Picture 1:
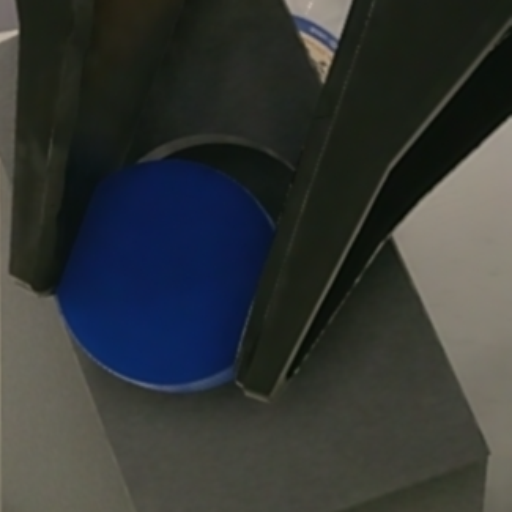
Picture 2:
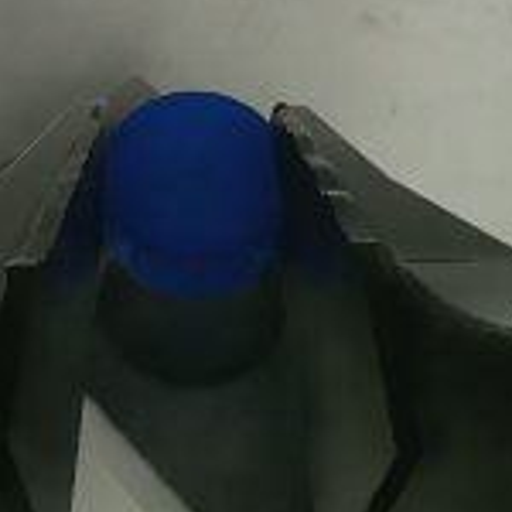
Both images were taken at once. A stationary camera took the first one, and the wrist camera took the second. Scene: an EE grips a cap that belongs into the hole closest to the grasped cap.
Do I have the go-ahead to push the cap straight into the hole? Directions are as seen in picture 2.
Not yet. Shift the cap 6.8 mm towards the camera. Then push it straight in.

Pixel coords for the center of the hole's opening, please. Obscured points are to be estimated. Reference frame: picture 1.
(209, 245)

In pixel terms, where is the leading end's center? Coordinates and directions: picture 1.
(177, 280)

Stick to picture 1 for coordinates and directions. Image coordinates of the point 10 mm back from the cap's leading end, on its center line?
(166, 271)

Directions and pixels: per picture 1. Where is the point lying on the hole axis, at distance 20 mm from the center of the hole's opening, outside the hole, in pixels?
(189, 228)

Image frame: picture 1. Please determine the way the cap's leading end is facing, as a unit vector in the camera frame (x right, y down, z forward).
[0.31, 0.21, 0.93]

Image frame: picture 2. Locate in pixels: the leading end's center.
(193, 206)

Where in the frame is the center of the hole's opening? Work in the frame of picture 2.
(192, 283)

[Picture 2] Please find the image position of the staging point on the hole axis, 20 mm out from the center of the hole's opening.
(193, 218)

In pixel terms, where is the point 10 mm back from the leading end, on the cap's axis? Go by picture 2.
(194, 172)

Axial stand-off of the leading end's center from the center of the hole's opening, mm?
12.3 mm

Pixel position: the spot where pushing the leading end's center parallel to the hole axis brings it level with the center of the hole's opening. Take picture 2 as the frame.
(192, 245)

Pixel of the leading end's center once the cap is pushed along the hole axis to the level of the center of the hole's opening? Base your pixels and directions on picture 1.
(190, 288)

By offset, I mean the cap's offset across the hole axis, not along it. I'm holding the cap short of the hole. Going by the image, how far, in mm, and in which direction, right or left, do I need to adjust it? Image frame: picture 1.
3.0 mm, right

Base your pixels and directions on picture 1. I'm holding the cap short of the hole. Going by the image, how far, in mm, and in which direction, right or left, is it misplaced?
3.0 mm, left
